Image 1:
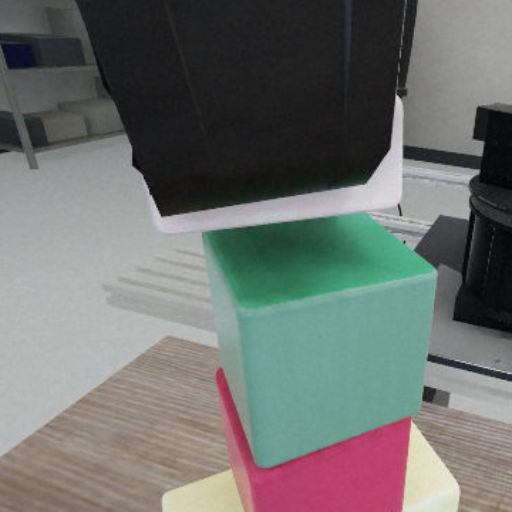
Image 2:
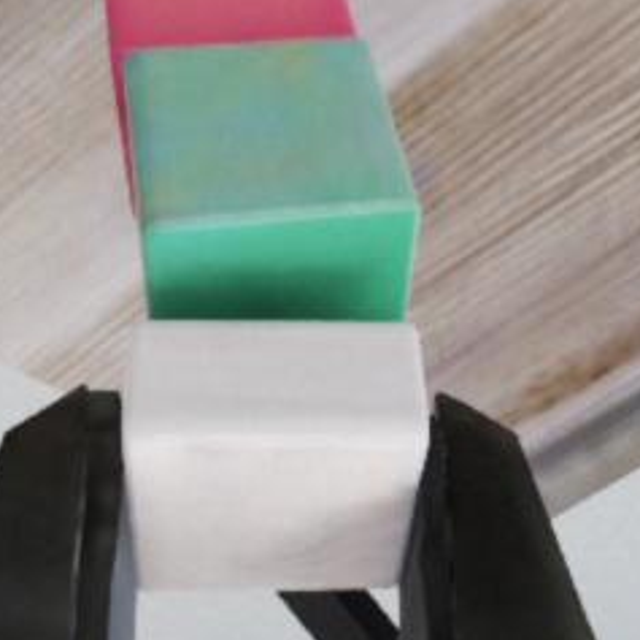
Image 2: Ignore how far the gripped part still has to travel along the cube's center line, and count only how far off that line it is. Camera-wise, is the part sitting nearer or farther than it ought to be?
farther
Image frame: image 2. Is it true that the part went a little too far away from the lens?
Yes
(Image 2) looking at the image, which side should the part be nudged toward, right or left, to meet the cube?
right
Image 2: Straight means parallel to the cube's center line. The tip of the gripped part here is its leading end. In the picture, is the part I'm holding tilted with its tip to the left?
No
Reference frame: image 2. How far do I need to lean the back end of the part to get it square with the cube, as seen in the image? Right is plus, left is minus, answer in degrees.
6°
